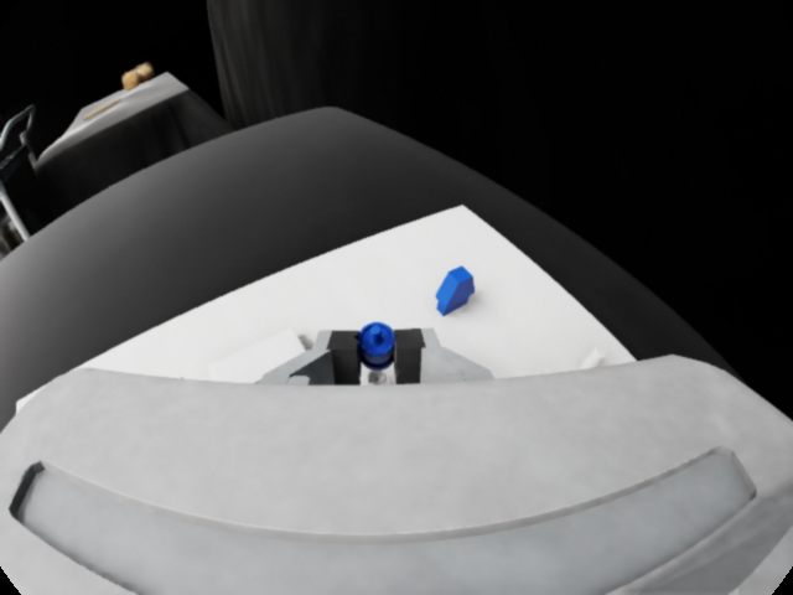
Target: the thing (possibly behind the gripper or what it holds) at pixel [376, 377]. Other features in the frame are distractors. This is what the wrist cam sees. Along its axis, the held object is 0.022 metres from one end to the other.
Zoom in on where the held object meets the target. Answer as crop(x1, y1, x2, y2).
crop(320, 290, 450, 420)
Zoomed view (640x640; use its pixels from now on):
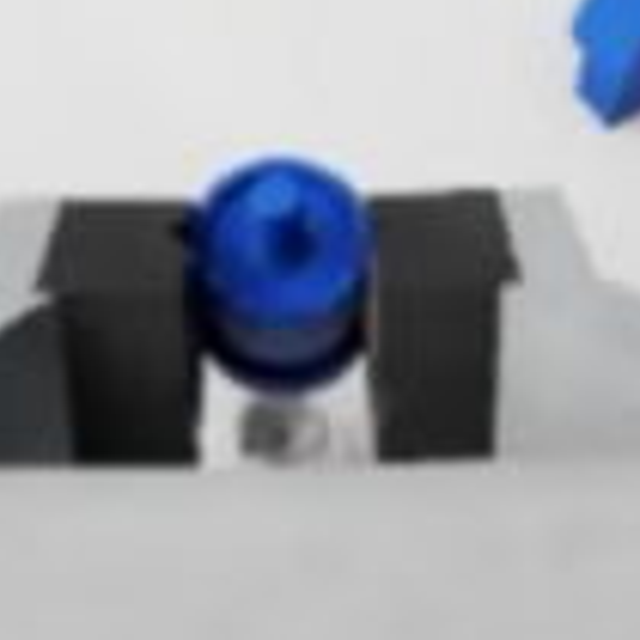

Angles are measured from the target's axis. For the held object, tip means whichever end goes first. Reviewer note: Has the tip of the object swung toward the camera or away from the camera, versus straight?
The tip has swung 9° away from the camera.

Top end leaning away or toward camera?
toward

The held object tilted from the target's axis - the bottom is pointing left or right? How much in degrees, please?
right, 1 deg

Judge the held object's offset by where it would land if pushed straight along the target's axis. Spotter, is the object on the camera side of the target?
No

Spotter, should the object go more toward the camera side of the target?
Yes

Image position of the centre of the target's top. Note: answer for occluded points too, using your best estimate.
(278, 428)

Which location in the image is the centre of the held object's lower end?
(284, 314)

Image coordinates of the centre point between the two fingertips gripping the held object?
(282, 269)

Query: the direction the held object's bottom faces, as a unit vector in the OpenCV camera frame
[-0.03, 0.53, 0.85]

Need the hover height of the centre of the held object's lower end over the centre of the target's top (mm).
15.7 mm

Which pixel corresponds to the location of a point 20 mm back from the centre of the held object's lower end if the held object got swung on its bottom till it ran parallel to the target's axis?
(283, 165)

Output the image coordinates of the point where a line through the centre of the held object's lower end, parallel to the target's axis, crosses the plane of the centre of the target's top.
(285, 405)

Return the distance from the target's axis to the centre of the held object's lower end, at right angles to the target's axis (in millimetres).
2.3 mm
